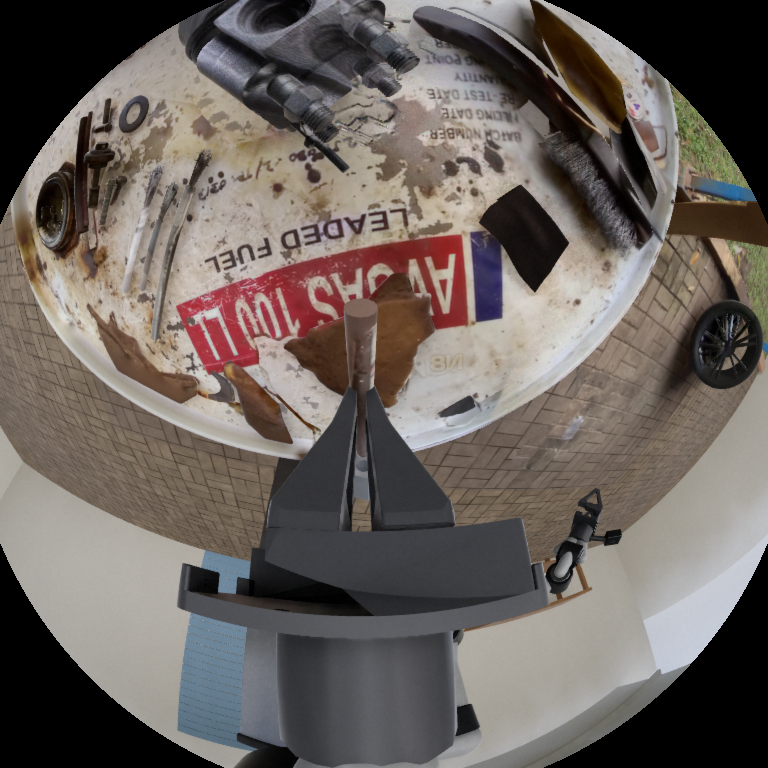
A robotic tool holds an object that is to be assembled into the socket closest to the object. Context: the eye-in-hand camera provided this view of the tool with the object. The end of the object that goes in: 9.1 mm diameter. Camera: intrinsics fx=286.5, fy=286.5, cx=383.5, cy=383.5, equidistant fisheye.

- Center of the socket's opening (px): (363, 465)
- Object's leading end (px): (362, 452)
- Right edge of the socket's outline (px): (371, 465)
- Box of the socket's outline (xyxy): [356, 460, 370, 471]
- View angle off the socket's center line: 38 degrees
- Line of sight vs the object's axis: 27 degrees
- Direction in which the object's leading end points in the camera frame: [-0.05, 0.65, 0.76]
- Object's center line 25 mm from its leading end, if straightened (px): (362, 424)
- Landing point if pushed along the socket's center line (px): (363, 465)
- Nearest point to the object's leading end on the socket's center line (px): (363, 452)
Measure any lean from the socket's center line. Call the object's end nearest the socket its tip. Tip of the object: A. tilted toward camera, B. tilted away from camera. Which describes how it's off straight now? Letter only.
B
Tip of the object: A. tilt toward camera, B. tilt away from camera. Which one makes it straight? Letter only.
A
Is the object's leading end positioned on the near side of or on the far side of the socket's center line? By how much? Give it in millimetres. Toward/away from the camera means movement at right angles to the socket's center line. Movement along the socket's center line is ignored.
0.3 mm to the far side
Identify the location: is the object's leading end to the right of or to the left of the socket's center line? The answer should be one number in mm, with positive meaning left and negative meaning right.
0.1
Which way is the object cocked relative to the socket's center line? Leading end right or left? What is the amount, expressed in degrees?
0 degrees
